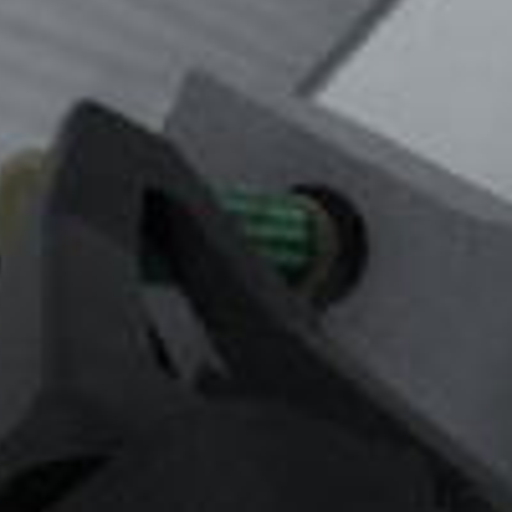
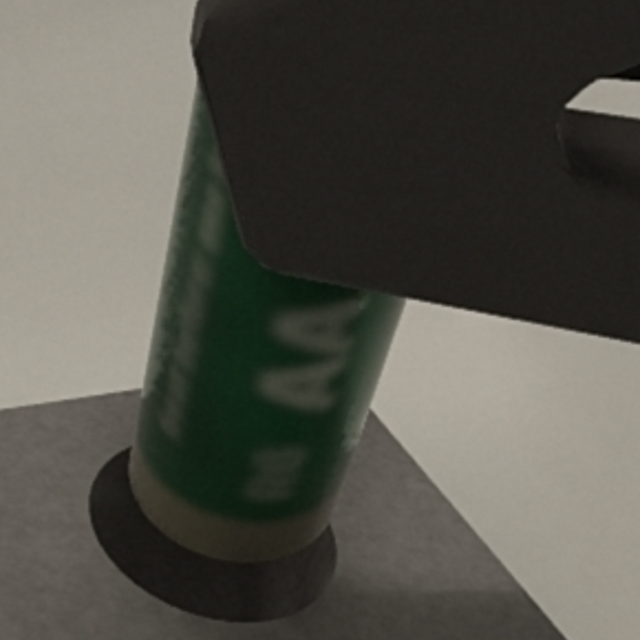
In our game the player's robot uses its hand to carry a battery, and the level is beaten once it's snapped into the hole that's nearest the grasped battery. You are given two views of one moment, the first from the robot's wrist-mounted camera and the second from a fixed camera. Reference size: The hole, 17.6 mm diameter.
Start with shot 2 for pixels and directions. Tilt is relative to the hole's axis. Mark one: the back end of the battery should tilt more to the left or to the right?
right

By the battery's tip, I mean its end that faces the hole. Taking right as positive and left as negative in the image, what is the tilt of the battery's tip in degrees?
4°

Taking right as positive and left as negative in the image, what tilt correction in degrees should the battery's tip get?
-4°

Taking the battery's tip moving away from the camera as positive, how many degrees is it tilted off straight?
10°
